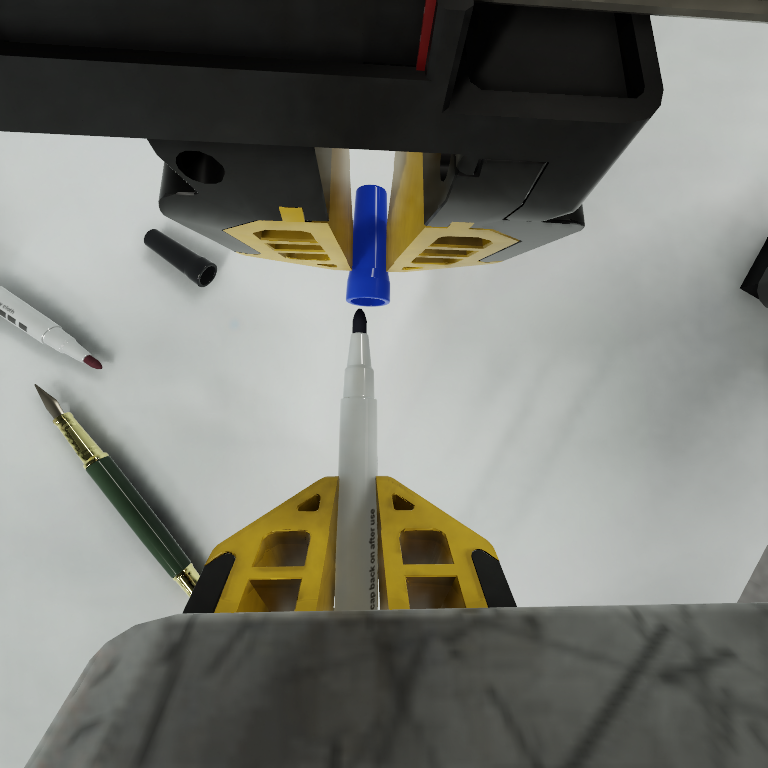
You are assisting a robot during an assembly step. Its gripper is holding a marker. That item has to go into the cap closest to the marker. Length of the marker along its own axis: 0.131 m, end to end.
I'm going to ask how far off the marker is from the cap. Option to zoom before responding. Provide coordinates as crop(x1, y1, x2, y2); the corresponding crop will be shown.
crop(290, 280, 400, 390)
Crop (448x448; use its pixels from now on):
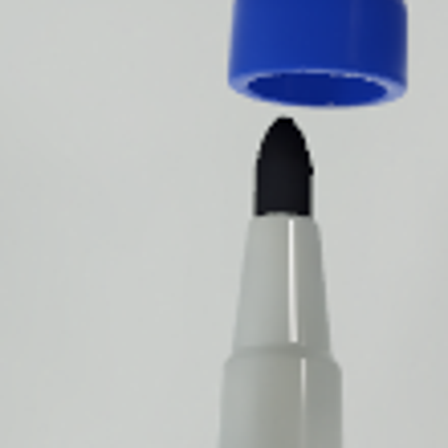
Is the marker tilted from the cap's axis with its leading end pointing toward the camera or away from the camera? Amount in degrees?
away, 8.5 degrees
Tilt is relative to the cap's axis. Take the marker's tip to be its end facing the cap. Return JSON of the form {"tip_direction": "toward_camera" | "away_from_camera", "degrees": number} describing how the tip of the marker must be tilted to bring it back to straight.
{"tip_direction": "toward_camera", "degrees": 8.5}
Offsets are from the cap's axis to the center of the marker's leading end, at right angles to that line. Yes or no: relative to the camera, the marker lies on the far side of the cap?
Yes
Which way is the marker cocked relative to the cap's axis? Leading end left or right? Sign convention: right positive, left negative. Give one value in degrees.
-1.2
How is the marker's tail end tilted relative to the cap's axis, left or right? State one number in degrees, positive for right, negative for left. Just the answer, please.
1.2
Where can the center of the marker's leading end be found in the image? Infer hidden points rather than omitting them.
[284, 117]
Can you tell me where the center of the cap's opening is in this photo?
[317, 90]
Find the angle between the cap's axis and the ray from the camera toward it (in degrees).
77.3 degrees
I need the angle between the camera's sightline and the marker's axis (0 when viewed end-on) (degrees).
69.7 degrees
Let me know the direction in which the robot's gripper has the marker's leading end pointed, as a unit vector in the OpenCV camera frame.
[0.00, -0.98, 0.17]
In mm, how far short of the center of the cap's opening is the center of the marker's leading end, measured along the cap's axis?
2 mm
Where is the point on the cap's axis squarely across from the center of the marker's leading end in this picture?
[316, 112]
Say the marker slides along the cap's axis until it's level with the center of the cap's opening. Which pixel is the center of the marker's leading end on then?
[285, 95]
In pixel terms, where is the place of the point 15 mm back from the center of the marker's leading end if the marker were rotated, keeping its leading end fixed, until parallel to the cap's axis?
[278, 309]
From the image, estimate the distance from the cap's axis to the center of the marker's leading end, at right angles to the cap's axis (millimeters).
3 mm
